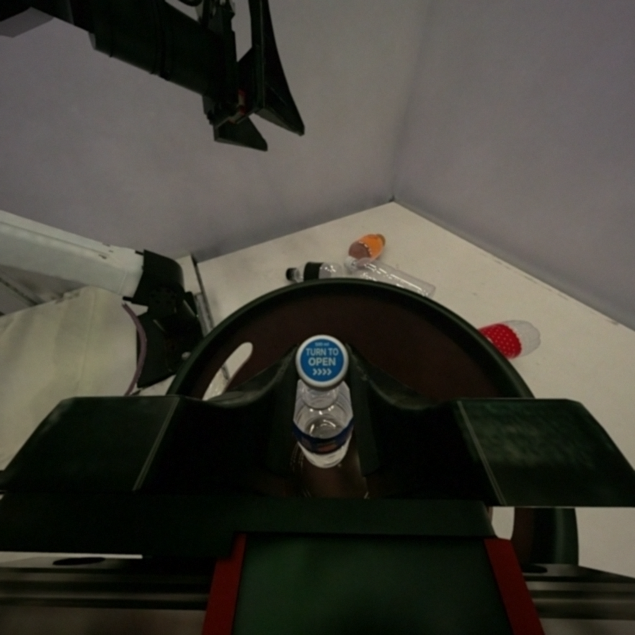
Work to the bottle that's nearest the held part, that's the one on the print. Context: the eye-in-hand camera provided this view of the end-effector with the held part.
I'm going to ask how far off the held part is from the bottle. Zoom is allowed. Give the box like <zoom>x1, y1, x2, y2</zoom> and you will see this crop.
<zoom>260, 310, 390, 440</zoom>
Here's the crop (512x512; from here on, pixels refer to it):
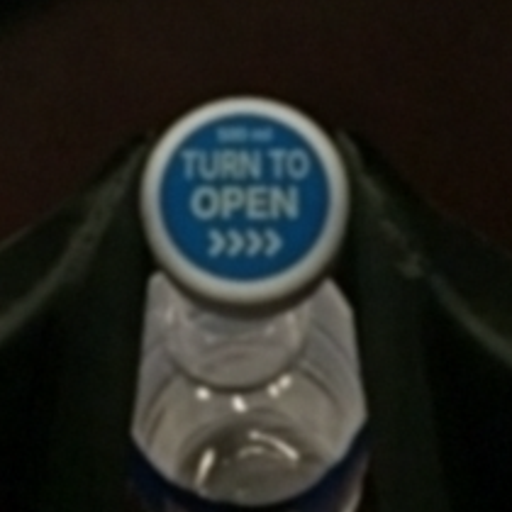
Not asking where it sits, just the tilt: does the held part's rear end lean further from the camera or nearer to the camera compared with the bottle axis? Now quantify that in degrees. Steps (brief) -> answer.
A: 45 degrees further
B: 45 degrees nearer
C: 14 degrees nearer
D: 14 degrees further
Lower end at (246, 219)
10 mm back along its center line: (245, 203)
If it were straight, that would be at (244, 187)
The difference has a component of 14.8 px nearer to the camera
At about 5.93 px/mm, that's 14.8 / 5.93 = 2.5 mm
Its rear end leans asin(2.5 / 10) = 14° that way, so its lower end points further from the camera
Final answer: C
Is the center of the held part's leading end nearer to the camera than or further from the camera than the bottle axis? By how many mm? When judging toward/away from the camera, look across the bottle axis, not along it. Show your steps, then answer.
Lower end at (246, 219), bottle at (230, 279)
Gap along the axis ≈ 30.1 mm
Pushed straight on, it lands at (252, 298)
Its miss has a component of 21.4 px nearer to the camera
Scale that way ≈ 5.12 px/mm
Offset = 21.4 / 5.12 = 4.2 mm
Final answer: 4.2 mm nearer
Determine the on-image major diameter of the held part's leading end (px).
196
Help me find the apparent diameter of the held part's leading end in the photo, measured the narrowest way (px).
194
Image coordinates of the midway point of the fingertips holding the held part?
(245, 125)
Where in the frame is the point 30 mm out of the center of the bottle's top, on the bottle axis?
(221, 198)
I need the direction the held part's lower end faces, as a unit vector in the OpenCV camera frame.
[0.05, 0.44, 0.90]
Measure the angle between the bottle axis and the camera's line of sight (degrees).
25
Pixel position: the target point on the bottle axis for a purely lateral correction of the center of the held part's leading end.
(221, 198)
